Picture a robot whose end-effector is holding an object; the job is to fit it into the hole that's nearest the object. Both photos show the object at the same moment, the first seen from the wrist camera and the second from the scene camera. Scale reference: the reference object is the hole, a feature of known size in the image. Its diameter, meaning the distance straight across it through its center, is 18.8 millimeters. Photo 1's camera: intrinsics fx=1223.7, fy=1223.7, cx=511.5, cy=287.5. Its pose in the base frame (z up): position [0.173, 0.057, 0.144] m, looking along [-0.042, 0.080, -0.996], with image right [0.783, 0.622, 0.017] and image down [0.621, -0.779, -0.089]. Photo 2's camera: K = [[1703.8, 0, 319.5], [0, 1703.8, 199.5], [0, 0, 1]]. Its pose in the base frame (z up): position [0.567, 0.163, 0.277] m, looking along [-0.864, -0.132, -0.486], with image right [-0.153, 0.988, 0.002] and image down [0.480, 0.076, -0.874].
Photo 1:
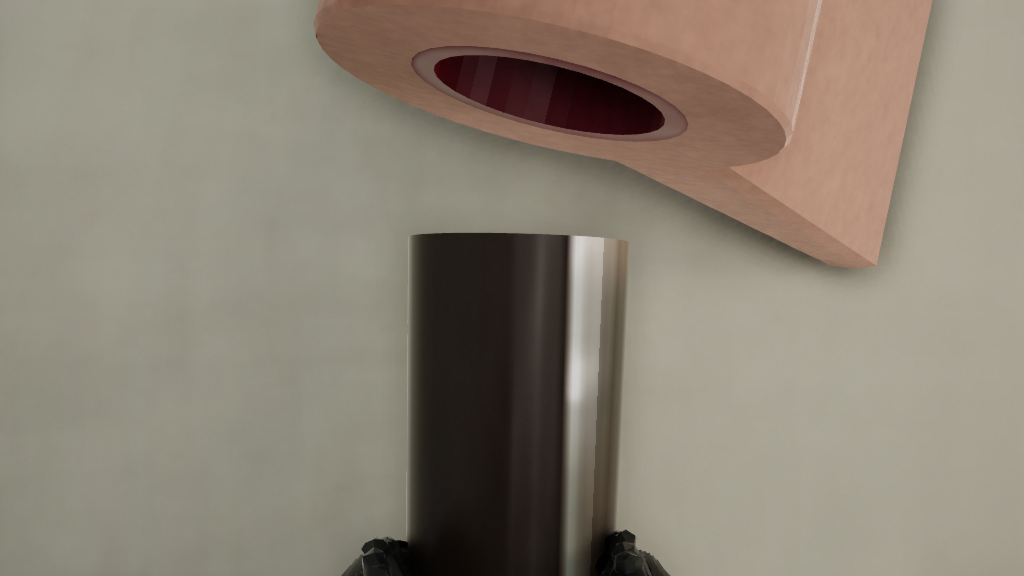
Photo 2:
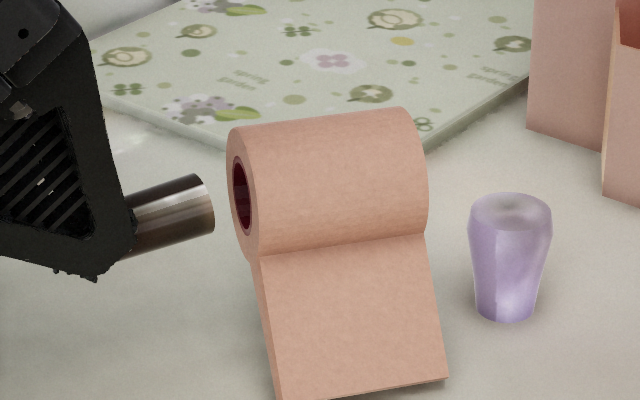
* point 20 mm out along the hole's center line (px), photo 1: (490, 341)
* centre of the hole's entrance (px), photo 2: (241, 195)
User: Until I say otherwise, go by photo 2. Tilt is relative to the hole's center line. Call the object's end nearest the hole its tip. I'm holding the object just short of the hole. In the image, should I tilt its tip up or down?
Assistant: Down
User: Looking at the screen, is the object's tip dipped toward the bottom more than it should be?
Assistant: No
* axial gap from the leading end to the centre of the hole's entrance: 11.6 mm
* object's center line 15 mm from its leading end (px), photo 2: (151, 219)
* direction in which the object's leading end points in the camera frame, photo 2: [0.88, -0.29, 0.38]
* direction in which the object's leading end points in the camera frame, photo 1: [0.03, -1.00, 0.02]
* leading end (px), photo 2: (201, 203)
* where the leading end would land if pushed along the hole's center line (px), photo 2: (242, 197)
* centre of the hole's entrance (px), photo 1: (548, 97)
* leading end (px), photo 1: (519, 240)
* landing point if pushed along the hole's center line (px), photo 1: (552, 99)
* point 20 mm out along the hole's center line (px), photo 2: (171, 205)
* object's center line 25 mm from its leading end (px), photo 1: (510, 556)
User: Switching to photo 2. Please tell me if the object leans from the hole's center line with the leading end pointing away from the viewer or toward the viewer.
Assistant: away
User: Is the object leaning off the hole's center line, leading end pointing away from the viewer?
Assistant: yes
